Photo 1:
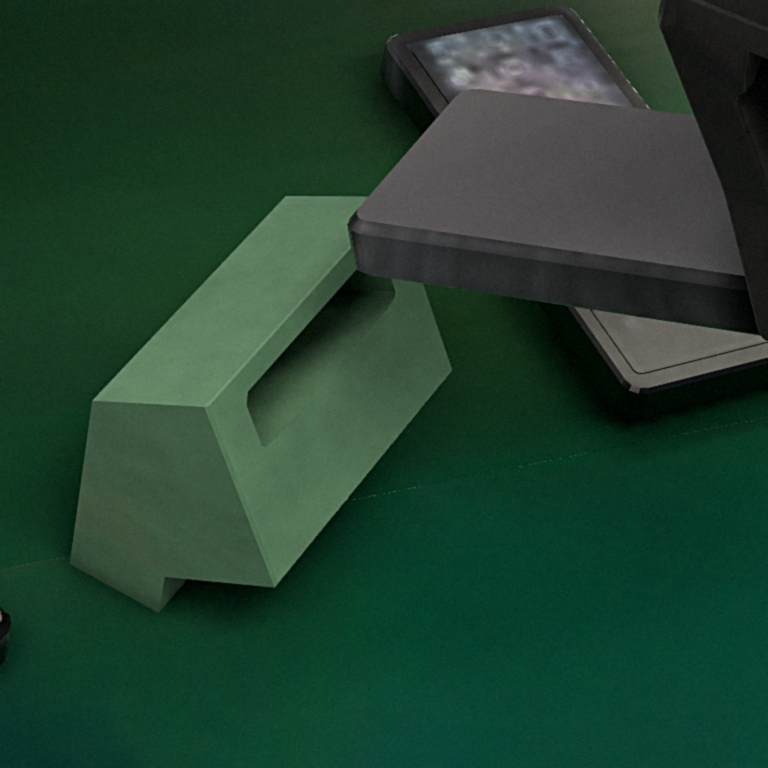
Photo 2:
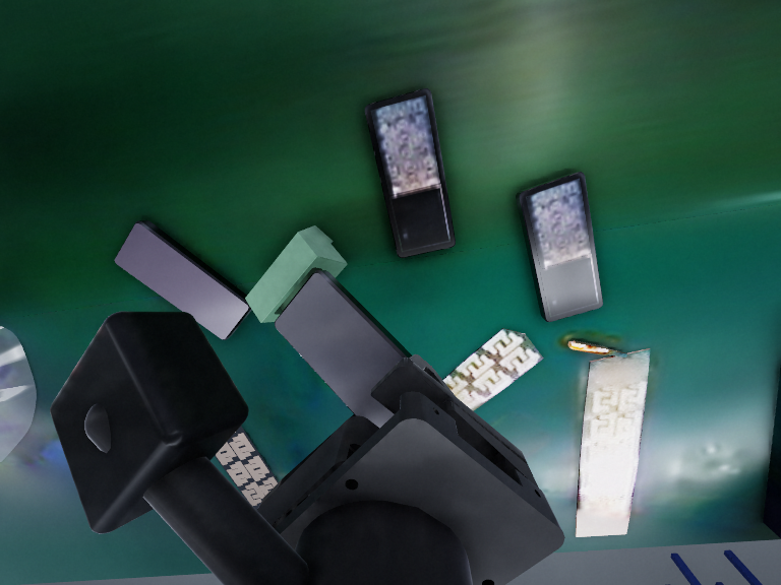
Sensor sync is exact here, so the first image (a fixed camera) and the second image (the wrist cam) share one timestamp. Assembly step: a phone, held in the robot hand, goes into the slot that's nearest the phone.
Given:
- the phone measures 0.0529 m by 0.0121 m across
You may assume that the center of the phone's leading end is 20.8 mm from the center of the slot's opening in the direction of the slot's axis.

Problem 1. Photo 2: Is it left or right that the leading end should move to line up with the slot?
Right
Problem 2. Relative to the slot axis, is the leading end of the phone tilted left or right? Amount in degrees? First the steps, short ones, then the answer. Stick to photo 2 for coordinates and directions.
Leading end at (297,296)
50 mm back along its center line: (347,348)
If it were straight, that would be at (339,353)
The difference has a component of 9.8 px right
At about 1.61 px/mm, that's 9.8 / 1.61 = 6.1 mm
Its back end leans asin(6.1 / 50) = 7° that way, so its leading end points left
=> Left, 7 degrees
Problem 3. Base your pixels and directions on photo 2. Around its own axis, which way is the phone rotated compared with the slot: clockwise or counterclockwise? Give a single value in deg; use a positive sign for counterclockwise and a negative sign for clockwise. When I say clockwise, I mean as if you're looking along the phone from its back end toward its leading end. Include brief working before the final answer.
Across its leading end, its midline runs from (276,322) to (319,268)
Matched to the slot, that would run from (277,322) to (319,268)
So it's rolled about 1° clockwise
=> -1
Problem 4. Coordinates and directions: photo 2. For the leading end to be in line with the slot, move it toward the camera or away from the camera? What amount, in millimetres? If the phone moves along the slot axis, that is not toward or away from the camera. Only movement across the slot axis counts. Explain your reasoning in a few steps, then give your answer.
Photo 2: leading end at (297,296), slot at (298,291)
Photo 1: leading end at (404,176), slot at (323,345)
Let g be the gap along the axis, d the offset away from photo 2's camera, and s the offset to the right in photo 2
s ≈ -2.1 mm
In photo 2 it looks 2.2 mm out along the axis: 0.88 g + 0.48 d = 2.2
In photo 1 it looks -32.9 mm across the axis (down is positive): 1.0 d - 0.08 s = -32.9
Solving: g = 20.5 mm, d = -33.1 mm
=> Away, 33.1 mm
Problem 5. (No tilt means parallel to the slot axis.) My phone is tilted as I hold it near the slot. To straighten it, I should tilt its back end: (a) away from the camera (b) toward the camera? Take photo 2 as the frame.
b
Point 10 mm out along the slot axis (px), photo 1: (365,347)
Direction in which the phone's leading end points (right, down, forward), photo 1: [-0.89, -0.15, 0.44]
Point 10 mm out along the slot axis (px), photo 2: (304,300)
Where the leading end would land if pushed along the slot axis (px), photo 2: (282,274)
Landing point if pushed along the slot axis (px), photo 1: (315,175)
